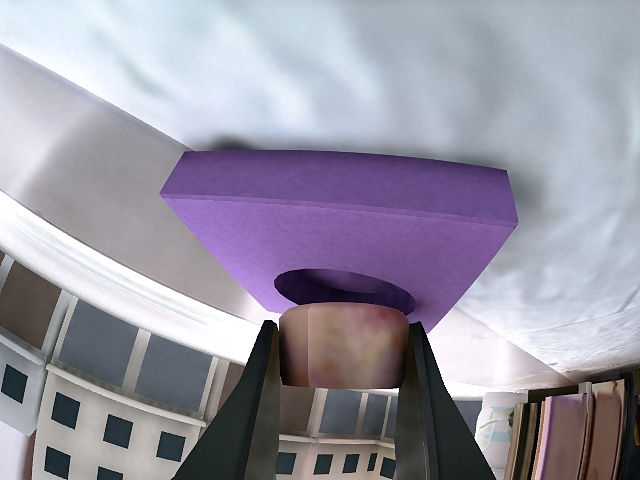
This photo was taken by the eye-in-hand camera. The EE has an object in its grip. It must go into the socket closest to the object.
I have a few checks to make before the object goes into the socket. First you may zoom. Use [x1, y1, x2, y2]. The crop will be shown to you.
[180, 200, 460, 480]
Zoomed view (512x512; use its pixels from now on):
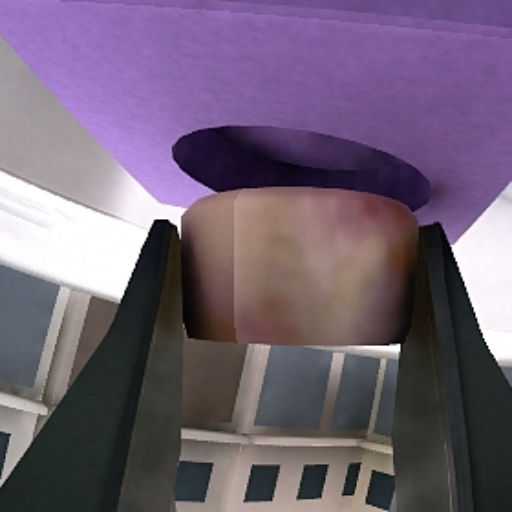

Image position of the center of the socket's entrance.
(300, 182)

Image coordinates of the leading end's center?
(300, 217)

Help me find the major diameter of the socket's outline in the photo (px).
266

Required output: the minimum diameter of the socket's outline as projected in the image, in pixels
86

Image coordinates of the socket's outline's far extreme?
(294, 215)

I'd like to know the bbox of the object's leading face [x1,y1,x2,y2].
[186, 185, 415, 238]

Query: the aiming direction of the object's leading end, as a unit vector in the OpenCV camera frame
[0.05, -0.88, 0.47]

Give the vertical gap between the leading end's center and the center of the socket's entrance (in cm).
0.5

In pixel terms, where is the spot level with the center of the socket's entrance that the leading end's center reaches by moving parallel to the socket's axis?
(303, 197)

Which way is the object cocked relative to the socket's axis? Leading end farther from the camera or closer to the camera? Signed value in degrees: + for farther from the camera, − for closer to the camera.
-1

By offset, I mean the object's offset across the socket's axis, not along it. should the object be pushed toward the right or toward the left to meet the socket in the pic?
toward the left

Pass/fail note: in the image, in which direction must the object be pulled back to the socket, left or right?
Left

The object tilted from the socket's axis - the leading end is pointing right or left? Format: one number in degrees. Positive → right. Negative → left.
-8

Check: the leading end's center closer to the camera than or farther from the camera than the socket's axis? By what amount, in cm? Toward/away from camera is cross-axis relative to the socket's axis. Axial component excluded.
1.1 cm farther
